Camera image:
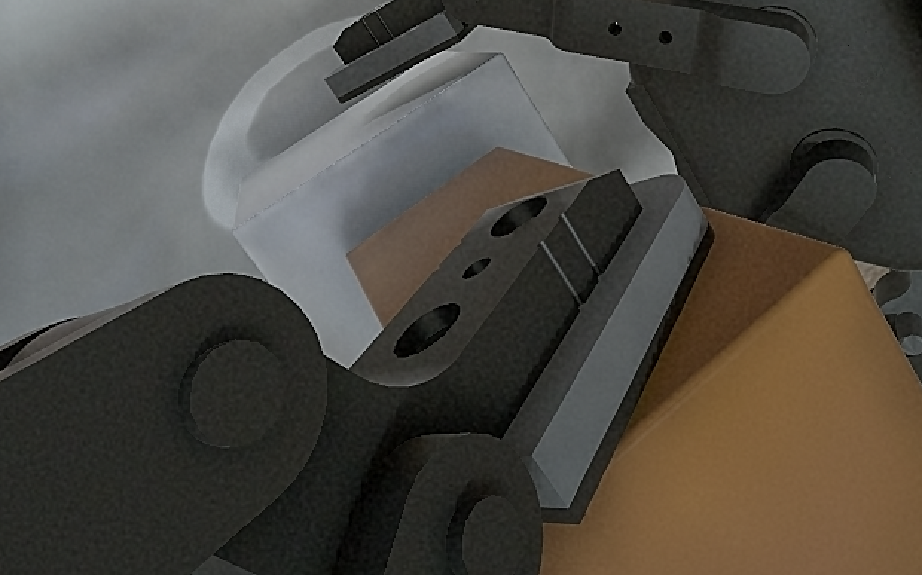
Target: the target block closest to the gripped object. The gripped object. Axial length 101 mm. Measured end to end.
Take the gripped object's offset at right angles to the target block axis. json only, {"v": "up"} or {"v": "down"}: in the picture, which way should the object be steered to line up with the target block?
{"v": "up"}
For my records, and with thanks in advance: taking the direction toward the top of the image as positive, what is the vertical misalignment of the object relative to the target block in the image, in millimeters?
-7 mm
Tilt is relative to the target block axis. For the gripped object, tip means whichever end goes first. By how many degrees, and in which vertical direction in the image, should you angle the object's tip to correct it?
2° up
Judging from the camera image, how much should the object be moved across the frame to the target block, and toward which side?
6 mm toward the left
